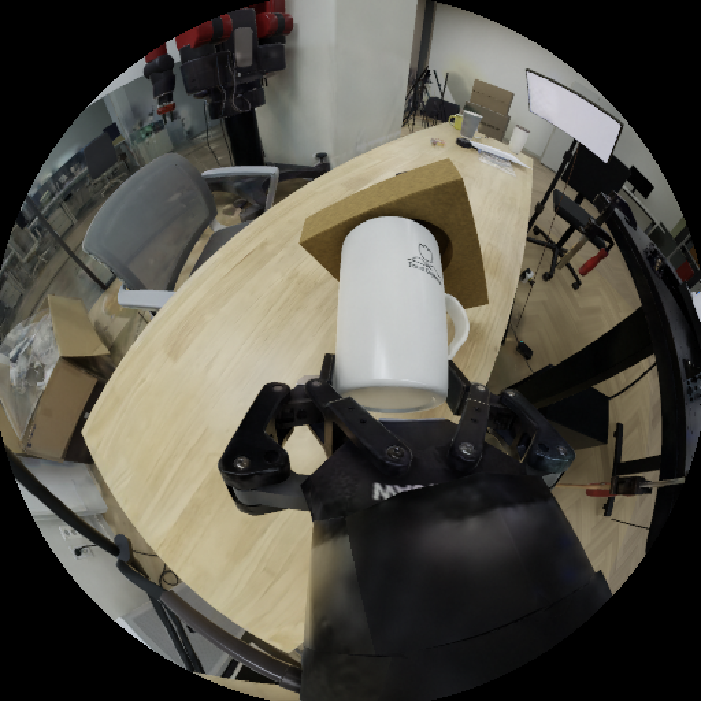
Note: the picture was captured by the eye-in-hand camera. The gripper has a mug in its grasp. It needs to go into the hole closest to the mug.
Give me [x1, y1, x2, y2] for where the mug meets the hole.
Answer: [180, 150, 550, 520]
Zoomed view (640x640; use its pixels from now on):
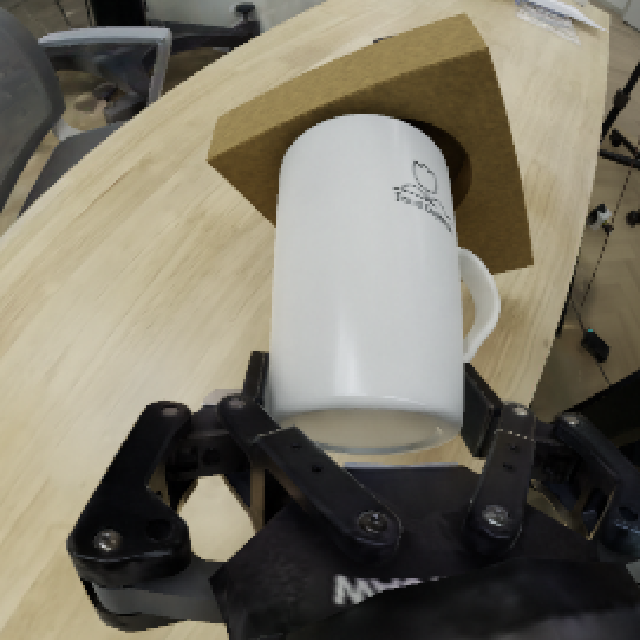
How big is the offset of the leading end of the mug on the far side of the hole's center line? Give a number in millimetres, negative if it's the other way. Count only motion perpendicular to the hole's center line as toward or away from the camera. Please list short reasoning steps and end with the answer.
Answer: Leading end at (364, 182), hole at (390, 183)
Gap along the axis ≈ 7.3 mm
Pushed straight in, it lands at (363, 172)
Its miss has a component of 12.9 px nearer to the camera
Scale that way ≈ 1.34 px/mm
Offset = 12.9 / 1.34 = 9.6 mm
Answer: -9.6
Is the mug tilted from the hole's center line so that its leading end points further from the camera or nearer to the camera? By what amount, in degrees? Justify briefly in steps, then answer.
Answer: If it were straight, the mug would be seen about 45° from end-on
It's seen about 41° from end-on
Its back end leans 45 - 41 = 4° nearer to the camera, so its leading end points further from the camera
Answer: further, 4°
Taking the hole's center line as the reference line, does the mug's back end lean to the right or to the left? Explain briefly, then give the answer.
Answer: Leading end at (364, 182)
50 mm back along its center line: (366, 258)
If it were straight, that would be at (370, 263)
The difference has a component of 3.1 px to the left
At about 2.28 px/mm, that's 3.1 / 2.28 = 1.4 mm
Its back end leans asin(1.4 / 50) = 2° that way, so its leading end points to the right
Answer: left
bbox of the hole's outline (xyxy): [307, 117, 472, 233]
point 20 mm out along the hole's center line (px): (394, 211)
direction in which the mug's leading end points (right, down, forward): [0.08, -0.89, 0.45]
